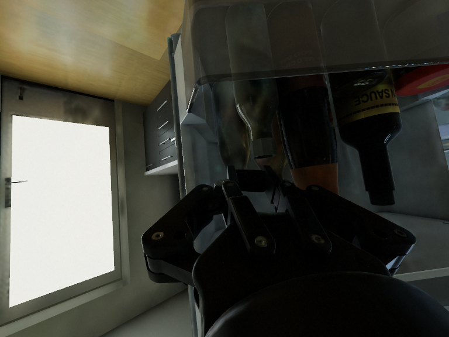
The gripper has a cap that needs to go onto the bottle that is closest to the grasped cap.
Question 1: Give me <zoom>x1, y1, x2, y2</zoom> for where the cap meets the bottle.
<zoom>200, 130, 300, 230</zoom>
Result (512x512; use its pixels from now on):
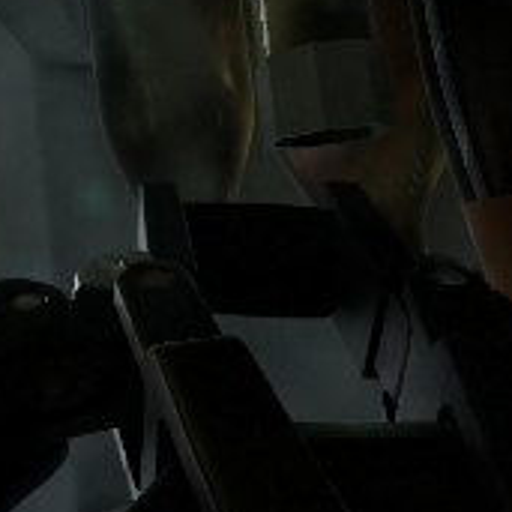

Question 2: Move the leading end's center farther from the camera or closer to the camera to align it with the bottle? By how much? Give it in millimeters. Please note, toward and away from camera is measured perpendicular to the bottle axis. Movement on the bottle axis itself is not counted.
Hard to tell from this view: somewhere between 6.0 mm farther and 25.0 mm farther. I'd look again from closer, or from another side.

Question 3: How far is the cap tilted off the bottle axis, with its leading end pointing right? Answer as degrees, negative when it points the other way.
10

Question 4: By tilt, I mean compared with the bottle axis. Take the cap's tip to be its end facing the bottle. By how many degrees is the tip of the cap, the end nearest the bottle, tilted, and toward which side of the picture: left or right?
10° to the right

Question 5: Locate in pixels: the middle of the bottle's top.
(328, 138)

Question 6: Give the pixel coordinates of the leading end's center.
(257, 206)

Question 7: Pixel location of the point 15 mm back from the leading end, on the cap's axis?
(254, 285)

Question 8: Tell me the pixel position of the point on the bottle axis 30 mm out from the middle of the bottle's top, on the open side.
(350, 289)

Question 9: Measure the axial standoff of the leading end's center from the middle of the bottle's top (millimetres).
12.1

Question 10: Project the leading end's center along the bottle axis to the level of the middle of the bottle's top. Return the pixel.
(249, 143)

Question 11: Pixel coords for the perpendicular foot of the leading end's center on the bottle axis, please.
(337, 198)

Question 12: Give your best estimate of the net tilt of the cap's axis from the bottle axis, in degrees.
10
